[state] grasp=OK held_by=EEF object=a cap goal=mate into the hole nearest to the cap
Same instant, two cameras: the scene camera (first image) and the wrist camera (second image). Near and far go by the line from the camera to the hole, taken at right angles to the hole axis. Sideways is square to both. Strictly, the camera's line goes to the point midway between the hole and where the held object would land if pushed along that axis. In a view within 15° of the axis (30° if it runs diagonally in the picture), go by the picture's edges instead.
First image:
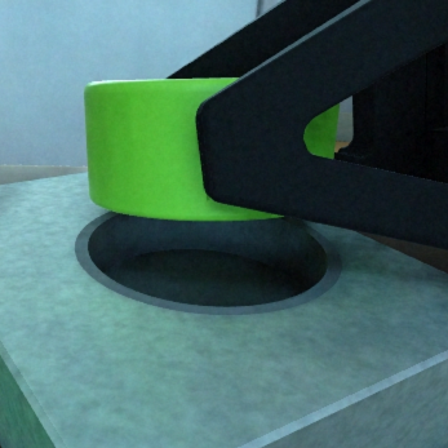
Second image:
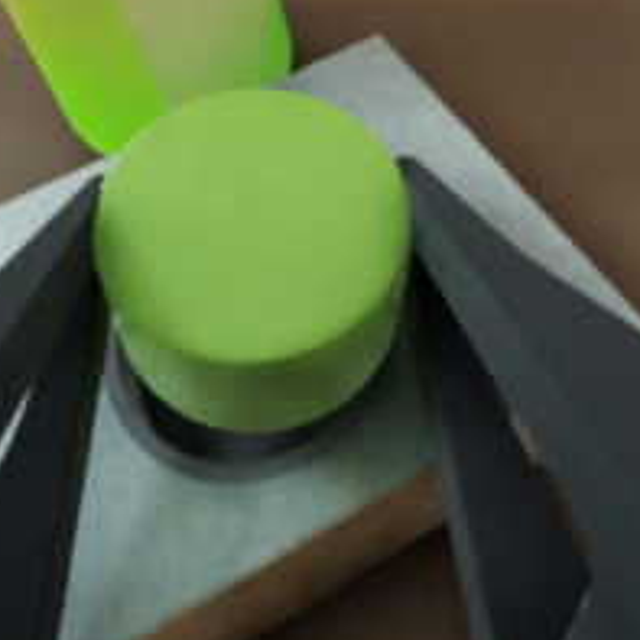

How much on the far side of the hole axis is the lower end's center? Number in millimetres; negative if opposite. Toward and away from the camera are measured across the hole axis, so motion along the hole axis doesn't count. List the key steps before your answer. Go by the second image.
The second image: lower end at (257, 275), hole at (246, 302)
The first image: lower end at (206, 196), hole at (206, 245)
Let g be the gap along the axis, d the offset away from the second image's camera, and s the offset to the right in the second image
s ≈ 3.7 mm
In the second image it looks 2.9 mm out along the axis: 0.5 g + 0.86 d - 0.02 s = 2.9
In the first image it looks 10.0 mm out along the axis: 0.91 g - 0.26 d + 0.32 s = 10.0
Solving: g = 9.2 mm, d = -1.9 mm
Answer: -1.9
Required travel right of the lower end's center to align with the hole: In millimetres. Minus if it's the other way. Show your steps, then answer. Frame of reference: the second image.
Lower end at (257, 275), hole at (246, 302)
Gap along the axis ≈ 9.2 mm
Pushed straight in, it lands at (268, 302)
Its miss has a component of 20.9 px right
Scale that way ≈ 5.67 px/mm
Offset = 20.9 / 5.67 = 3.7 mm
Answer: -3.7
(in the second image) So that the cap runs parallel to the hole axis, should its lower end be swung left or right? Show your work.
Lower end at (257, 275)
20 mm back along its center line: (251, 204)
If it were straight, that would be at (229, 208)
The difference has a component of 21.7 px right
At about 6.59 px/mm, that's 21.7 / 6.59 = 3.3 mm
Its top leans asin(3.3 / 20) = 9° that way, so its lower end points left
Answer: Right
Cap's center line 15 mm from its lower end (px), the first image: (208, 119)
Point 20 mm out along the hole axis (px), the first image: (215, 148)
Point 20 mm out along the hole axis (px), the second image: (218, 242)
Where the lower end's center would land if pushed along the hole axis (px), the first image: (202, 236)
